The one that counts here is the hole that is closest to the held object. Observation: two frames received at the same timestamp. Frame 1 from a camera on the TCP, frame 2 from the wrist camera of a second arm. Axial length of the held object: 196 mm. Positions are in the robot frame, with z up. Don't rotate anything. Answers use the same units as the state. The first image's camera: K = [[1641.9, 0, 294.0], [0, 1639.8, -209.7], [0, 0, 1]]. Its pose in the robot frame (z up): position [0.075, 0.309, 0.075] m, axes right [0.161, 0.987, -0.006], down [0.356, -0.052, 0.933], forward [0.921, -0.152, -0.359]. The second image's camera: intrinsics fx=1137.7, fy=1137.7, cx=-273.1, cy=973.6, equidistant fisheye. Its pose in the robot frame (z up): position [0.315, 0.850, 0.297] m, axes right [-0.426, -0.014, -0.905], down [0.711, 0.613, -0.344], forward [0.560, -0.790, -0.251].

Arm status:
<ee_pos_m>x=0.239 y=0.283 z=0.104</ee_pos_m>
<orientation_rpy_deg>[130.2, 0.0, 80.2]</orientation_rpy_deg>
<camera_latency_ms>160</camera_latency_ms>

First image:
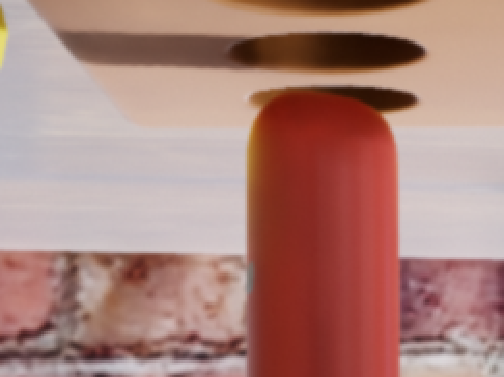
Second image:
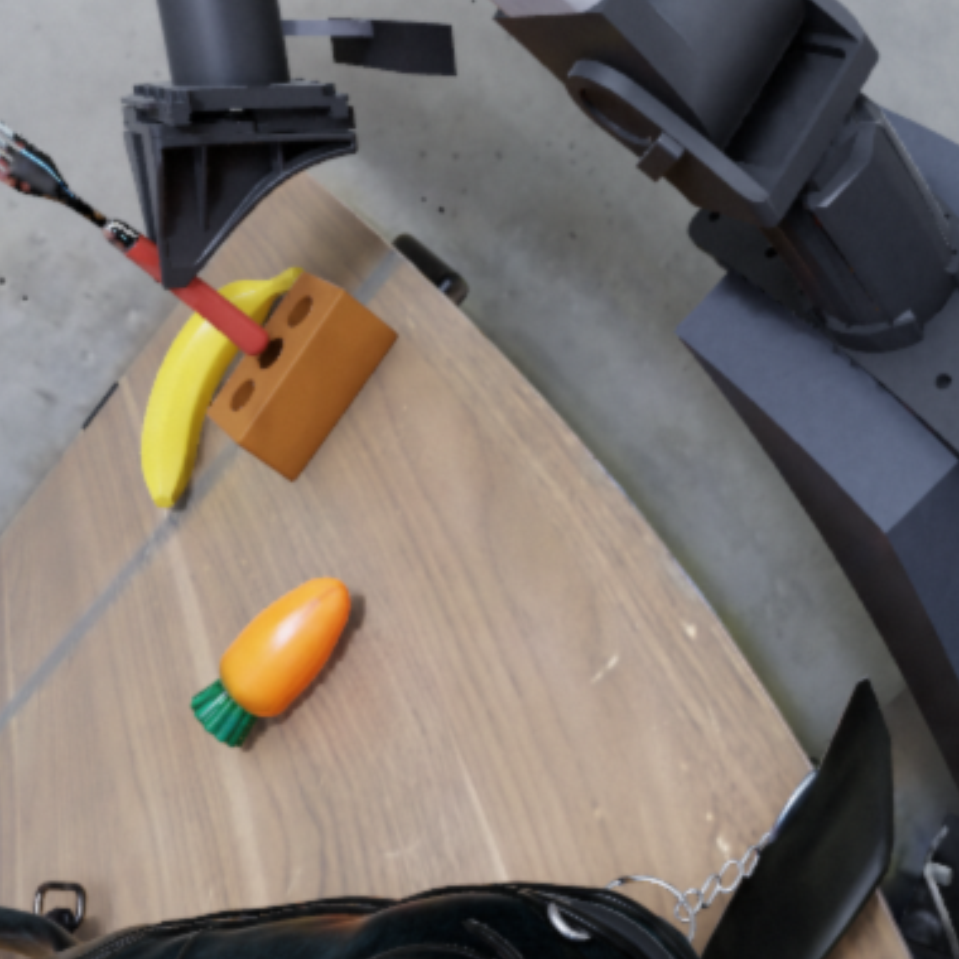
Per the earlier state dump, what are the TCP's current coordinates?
x=0.239 y=0.283 z=0.104
